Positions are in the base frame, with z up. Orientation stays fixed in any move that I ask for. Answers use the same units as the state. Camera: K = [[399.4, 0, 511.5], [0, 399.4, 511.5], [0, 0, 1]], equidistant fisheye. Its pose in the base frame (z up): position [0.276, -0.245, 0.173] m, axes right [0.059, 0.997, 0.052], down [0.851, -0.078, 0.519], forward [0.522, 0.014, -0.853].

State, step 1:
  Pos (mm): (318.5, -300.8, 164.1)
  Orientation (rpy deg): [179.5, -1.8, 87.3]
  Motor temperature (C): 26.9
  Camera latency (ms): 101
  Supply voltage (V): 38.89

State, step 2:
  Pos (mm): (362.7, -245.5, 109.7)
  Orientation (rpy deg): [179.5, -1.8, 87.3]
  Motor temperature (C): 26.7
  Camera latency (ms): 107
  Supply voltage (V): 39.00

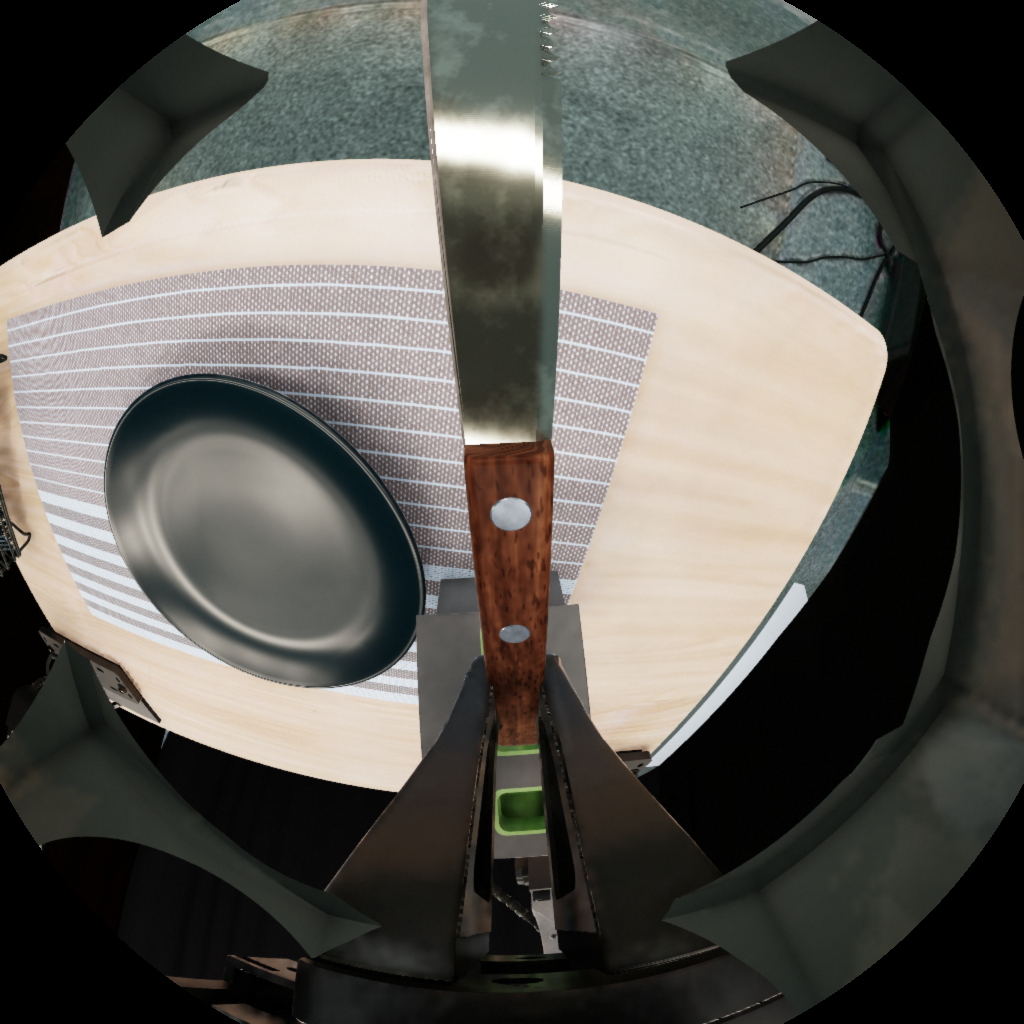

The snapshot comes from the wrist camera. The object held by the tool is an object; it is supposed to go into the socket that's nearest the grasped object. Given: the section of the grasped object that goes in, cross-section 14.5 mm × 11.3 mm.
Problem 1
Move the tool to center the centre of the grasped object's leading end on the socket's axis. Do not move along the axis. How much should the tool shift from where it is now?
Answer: (1.0, 0.1, 1.5)
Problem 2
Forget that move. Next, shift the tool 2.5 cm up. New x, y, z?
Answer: (362.7, -245.5, 134.7)
